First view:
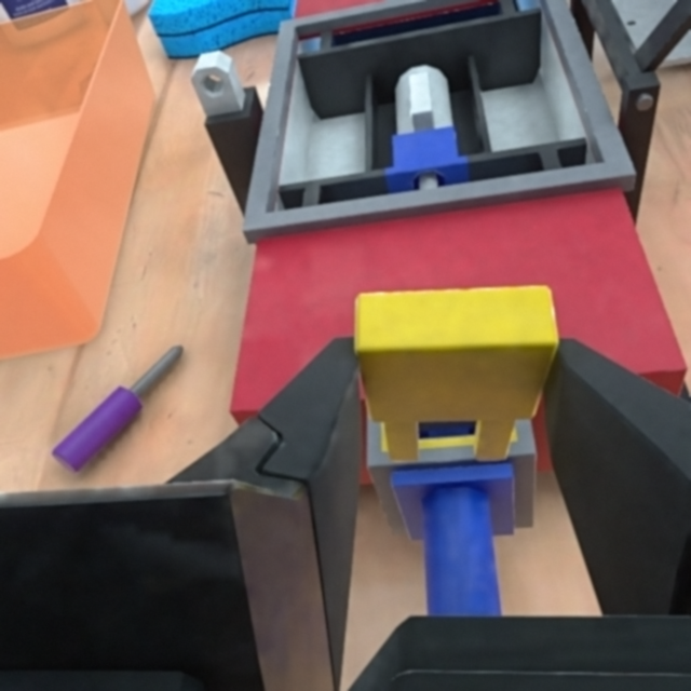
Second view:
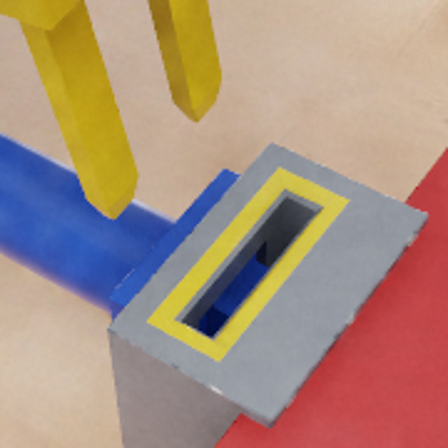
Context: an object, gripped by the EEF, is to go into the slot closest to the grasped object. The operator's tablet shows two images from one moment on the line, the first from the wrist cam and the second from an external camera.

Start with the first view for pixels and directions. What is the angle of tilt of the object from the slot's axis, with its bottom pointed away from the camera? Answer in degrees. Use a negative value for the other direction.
9
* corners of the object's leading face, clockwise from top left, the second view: (206, 96), (220, 101), (115, 224), (101, 218)
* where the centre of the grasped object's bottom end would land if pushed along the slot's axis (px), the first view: (450, 479)

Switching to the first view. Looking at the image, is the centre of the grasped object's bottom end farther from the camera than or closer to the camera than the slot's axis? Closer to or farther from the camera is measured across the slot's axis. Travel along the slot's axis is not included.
closer

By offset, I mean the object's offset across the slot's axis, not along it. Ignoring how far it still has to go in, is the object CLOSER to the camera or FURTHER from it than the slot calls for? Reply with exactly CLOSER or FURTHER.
CLOSER
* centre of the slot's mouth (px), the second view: (250, 259)
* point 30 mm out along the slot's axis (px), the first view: (434, 356)
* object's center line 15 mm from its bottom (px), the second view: (137, 70)
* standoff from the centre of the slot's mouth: 10.8 mm
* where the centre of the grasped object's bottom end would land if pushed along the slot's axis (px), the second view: (164, 213)

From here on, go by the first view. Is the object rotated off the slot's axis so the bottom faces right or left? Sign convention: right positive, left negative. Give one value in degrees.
-5

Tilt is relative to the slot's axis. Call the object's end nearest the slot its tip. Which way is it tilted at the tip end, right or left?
left
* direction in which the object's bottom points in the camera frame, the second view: [0.22, 0.47, 0.86]
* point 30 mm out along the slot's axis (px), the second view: (262, 87)
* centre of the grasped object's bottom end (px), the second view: (162, 158)
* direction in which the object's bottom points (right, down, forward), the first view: [0.12, 0.50, 0.86]
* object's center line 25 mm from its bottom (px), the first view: (448, 413)
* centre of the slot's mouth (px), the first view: (446, 426)
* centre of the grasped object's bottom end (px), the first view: (446, 457)

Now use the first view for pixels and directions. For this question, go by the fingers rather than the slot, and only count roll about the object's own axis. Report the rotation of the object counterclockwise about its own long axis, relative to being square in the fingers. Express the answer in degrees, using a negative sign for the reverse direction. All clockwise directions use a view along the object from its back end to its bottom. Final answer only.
-1
